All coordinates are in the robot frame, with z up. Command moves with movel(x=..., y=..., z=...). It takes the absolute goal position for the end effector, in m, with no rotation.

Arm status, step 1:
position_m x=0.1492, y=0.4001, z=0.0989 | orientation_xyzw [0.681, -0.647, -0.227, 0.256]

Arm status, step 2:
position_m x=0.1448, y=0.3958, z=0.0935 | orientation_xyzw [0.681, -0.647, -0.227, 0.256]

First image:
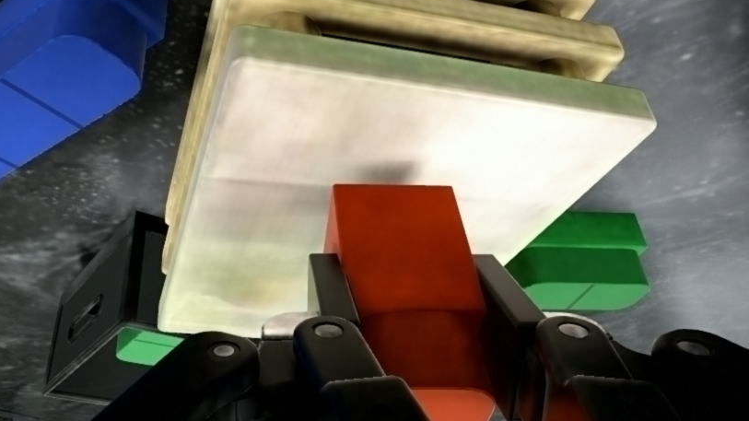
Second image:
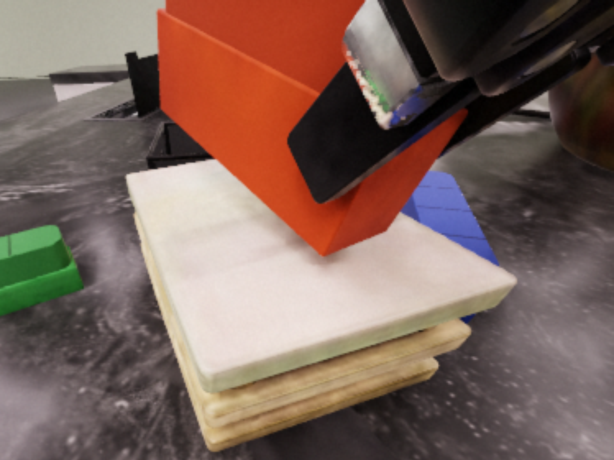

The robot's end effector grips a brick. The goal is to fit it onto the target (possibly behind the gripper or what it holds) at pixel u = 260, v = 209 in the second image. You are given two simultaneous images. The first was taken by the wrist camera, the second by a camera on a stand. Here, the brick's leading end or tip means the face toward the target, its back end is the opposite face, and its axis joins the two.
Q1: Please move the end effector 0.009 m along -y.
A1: movel(x=0.1448, y=0.3868, z=0.0935)
